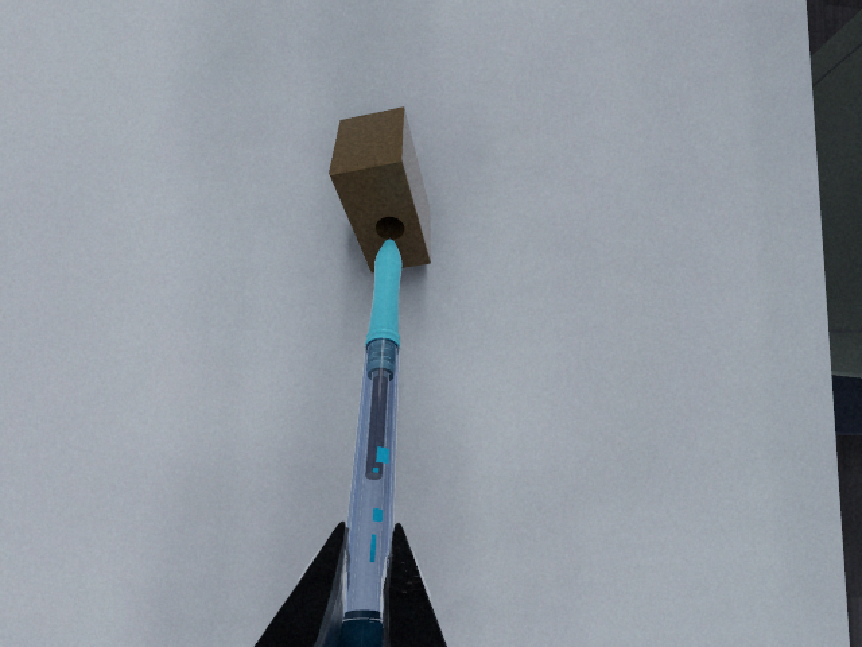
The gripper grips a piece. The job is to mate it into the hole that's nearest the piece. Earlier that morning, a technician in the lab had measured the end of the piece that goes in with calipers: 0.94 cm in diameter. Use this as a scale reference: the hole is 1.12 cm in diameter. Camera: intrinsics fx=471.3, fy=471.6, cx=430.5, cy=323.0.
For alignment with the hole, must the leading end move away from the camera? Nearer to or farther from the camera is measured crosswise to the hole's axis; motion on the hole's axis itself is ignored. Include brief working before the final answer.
Leading end at [390, 235], hole at [390, 228]
Gap along the axis ≈ 6.3 mm
Pushed straight in, it lands at [391, 224]
Its miss has a component of 4.0 px towards the camera
Scale that way ≈ 2.05 px/mm
Offset = 4.0 / 2.05 = 2.0 mm
Answer: yes

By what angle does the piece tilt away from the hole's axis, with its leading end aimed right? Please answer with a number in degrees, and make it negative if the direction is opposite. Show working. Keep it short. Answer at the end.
Leading end at [390, 235]
50 mm back along its center line: [383, 336]
If it were straight, that would be at [383, 343]
The difference has a component of 0.7 px left
At about 3.31 px/mm, that's 0.7 / 3.31 = 0.2 mm
Its rear end leans asin(0.2 / 50) = 0° that way
Answer: 0

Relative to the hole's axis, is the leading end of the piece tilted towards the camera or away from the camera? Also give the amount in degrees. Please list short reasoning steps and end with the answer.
If it were straight, the piece would be seen about 41° from end-on
It's seen about 37° from end-on
Its rear end leans 41 - 37 = 4° towards the camera, so its leading end points away from the camera
Answer: away, 4°

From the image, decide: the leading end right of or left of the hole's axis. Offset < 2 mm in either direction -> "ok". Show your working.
Leading end at [390, 235], hole at [390, 228]
Gap along the axis ≈ 6.3 mm
Pushed straight in, it lands at [391, 224]
Its miss has a component of 0.8 px right
Scale that way ≈ 2.63 px/mm
Offset = 0.8 / 2.63 = 0.3 mm
Answer: ok
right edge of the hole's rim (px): [404, 229]
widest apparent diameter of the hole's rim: 29 px
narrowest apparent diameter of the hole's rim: 23 px
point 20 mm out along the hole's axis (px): [387, 265]
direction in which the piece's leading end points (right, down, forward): [-0.02, -0.73, 0.68]
